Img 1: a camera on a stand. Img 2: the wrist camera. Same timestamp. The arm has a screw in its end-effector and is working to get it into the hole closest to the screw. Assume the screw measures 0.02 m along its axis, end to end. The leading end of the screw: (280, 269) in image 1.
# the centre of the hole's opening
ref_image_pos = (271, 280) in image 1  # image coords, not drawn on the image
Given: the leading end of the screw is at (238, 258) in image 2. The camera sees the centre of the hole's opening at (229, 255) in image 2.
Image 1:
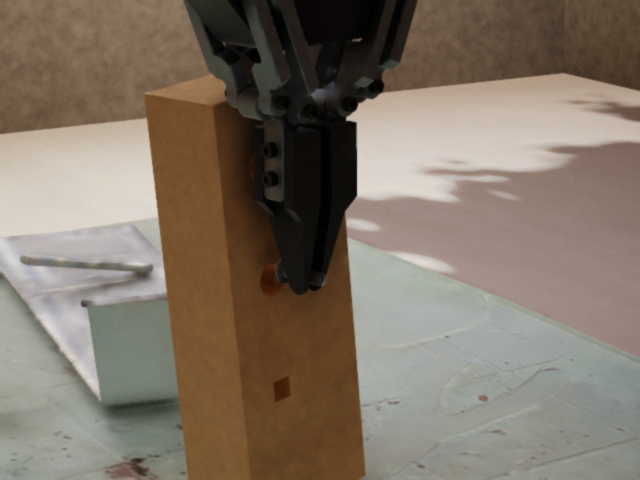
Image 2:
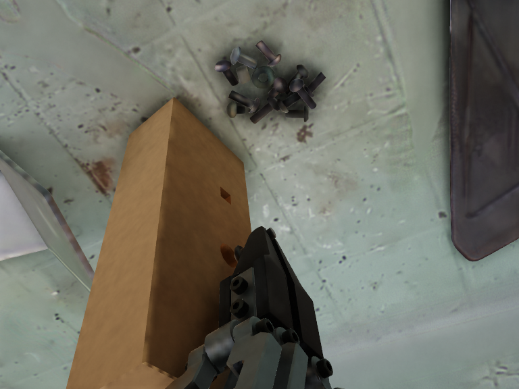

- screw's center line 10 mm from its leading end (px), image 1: (300, 274)
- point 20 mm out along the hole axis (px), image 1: (310, 291)
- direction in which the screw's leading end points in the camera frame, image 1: [-0.70, -0.17, 0.69]
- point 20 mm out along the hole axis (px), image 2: (264, 232)
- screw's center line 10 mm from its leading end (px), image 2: (256, 246)
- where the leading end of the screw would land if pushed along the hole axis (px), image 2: (229, 264)
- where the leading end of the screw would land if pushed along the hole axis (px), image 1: (270, 266)
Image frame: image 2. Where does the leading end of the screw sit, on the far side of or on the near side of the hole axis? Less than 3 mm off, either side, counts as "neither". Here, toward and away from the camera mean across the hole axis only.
near side
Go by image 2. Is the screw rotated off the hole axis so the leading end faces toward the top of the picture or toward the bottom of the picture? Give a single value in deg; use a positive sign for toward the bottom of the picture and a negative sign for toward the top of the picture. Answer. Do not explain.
-0.2
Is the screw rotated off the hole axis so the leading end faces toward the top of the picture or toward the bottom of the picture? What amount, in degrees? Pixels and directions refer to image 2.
0.2 degrees up
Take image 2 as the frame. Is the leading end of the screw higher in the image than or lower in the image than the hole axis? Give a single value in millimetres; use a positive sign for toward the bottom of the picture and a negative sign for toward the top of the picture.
3.1
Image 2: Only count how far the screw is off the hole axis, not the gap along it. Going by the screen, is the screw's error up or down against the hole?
The error is down on the screen.
